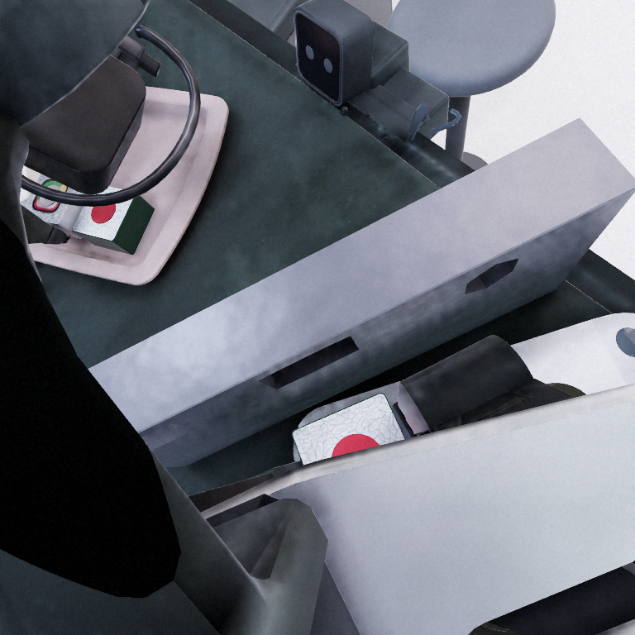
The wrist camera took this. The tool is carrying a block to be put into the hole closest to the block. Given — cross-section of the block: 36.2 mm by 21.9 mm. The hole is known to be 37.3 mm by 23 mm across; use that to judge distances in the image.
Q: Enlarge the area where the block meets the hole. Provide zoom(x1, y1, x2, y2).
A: zoom(160, 280, 390, 510)
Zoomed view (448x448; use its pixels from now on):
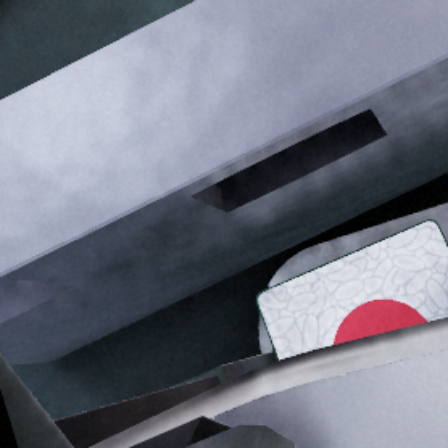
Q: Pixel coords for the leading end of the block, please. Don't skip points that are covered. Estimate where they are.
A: (348, 261)
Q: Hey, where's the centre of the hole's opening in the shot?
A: (293, 164)
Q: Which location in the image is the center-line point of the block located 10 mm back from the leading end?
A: (369, 311)
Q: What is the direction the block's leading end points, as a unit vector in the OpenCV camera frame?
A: [-0.37, -0.86, 0.36]
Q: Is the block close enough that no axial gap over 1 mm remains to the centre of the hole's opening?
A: No
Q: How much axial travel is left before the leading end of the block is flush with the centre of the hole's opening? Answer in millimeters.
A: 21 mm
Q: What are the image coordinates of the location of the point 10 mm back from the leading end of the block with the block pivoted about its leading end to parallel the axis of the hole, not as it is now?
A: (369, 310)
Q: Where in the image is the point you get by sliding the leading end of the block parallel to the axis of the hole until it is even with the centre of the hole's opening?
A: (307, 167)
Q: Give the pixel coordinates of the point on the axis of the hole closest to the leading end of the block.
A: (335, 261)
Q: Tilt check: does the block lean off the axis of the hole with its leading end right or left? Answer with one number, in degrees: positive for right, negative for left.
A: 1
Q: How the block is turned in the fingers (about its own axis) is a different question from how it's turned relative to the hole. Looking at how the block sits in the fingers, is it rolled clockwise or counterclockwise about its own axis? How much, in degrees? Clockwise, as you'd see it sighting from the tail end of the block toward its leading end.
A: 9° clockwise
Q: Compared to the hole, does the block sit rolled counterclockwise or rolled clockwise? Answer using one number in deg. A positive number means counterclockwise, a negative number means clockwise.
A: -7
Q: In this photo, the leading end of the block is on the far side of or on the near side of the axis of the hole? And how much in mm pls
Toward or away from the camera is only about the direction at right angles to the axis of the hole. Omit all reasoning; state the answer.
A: 6 mm to the far side
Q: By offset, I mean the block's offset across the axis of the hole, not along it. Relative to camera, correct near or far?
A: Near
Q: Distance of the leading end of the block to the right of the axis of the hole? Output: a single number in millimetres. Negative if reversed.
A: 2
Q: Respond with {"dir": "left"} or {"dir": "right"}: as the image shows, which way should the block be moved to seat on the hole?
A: {"dir": "left"}
